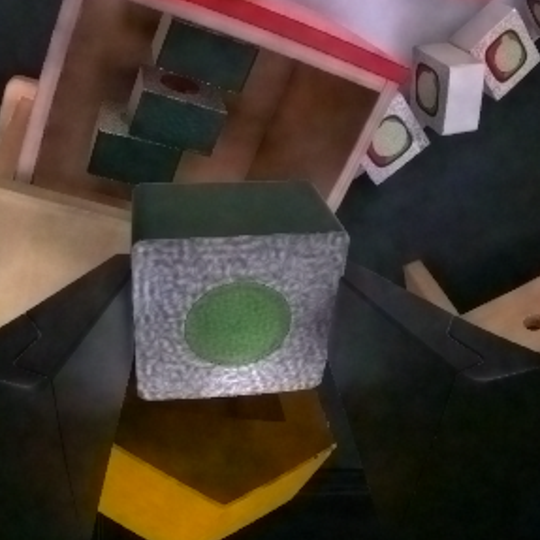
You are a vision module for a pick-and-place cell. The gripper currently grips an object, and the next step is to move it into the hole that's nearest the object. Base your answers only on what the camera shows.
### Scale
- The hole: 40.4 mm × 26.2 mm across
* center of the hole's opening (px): [201, 373]
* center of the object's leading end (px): [224, 361]
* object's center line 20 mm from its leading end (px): [228, 284]
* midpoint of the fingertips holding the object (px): [219, 281]
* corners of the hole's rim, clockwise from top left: [120, 322], [264, 349], [286, 423], [121, 402]
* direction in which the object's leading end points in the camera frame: [-0.03, 0.93, 0.37]
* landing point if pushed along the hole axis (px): [198, 407]
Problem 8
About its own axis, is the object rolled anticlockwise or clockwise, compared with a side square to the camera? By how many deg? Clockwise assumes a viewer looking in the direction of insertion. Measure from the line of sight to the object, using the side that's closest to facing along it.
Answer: 10.0 degrees anticlockwise
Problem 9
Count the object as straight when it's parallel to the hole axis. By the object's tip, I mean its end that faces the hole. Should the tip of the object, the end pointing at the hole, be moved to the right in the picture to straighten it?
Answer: No
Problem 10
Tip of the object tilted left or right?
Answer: Right
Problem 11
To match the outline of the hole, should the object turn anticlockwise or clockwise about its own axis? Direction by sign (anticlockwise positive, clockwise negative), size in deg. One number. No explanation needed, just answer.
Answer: +1.5
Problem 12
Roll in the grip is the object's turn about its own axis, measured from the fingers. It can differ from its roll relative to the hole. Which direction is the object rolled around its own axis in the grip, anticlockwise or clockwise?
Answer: anticlockwise
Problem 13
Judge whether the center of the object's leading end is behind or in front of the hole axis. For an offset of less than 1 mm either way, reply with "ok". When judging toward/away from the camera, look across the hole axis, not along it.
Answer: in front
